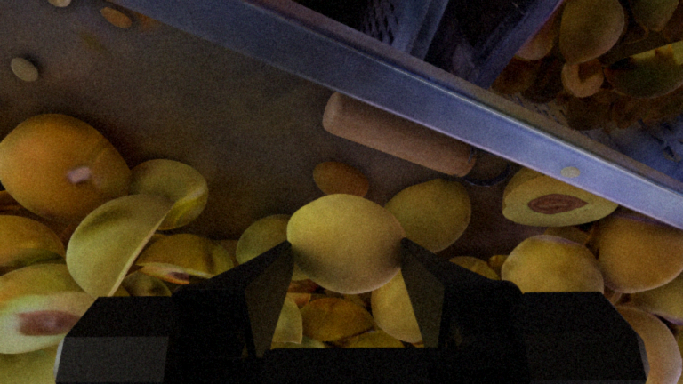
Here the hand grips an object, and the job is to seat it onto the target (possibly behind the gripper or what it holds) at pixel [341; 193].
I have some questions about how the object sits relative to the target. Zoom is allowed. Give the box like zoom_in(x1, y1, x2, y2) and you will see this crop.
zoom_in(250, 110, 460, 320)
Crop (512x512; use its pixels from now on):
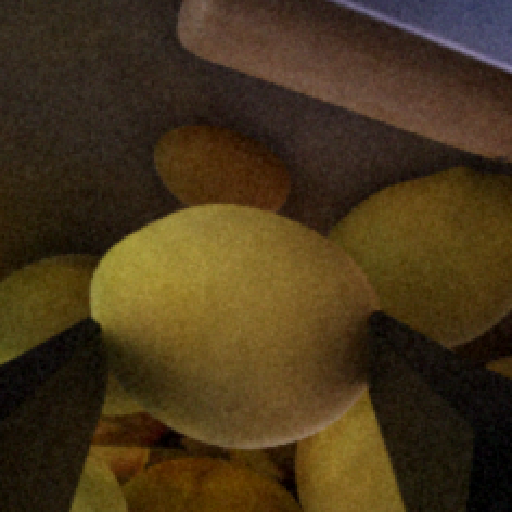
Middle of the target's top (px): (222, 202)
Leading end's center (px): (237, 317)
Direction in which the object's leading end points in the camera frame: [-0.01, -0.57, 0.82]
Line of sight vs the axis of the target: 45.3 degrees
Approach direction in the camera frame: [-0.02, -0.71, 0.71]
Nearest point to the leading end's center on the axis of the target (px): (226, 331)
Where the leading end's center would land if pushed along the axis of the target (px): (231, 187)
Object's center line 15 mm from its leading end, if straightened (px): (239, 371)

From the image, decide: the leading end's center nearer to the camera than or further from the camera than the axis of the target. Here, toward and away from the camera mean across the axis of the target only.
Nearer

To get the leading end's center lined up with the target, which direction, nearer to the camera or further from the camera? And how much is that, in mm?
5.5 mm further

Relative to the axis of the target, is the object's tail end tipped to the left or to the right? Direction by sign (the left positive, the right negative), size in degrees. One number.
0.3

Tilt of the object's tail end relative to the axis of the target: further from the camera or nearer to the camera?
Nearer
